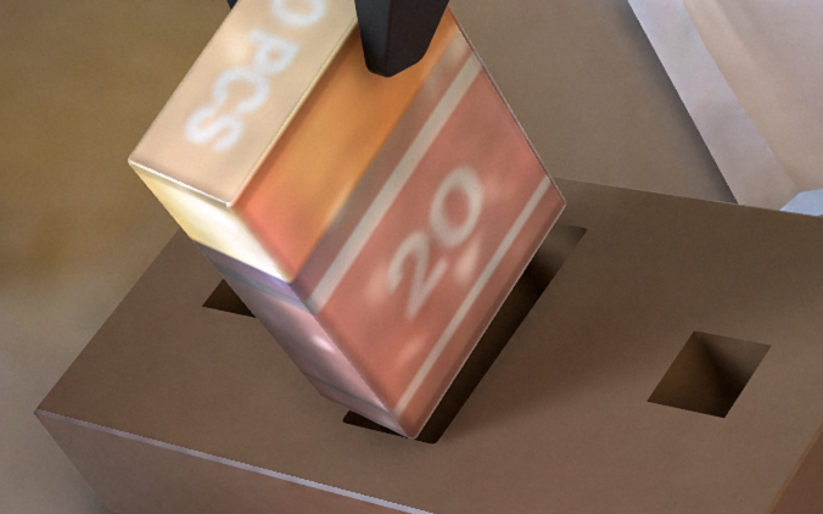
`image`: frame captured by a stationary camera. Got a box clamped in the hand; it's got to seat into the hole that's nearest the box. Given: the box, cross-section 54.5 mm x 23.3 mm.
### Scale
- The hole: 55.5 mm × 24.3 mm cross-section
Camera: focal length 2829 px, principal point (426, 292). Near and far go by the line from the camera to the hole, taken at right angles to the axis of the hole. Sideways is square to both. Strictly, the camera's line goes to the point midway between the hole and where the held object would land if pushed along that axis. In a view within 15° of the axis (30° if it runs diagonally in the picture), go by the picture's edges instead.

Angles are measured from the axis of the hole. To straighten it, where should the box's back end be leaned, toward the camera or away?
It should be leaned away from the camera.
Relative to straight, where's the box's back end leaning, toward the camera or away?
It's leaning toward the camera.
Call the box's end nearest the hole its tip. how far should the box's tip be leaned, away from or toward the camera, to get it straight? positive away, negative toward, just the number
-17°
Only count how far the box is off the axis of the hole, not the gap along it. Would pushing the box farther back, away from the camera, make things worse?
No
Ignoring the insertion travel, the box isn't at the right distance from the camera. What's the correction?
Move it farther from the camera.
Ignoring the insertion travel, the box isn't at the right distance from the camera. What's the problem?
It's too close to the camera.
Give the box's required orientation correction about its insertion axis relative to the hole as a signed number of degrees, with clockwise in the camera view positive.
-5°
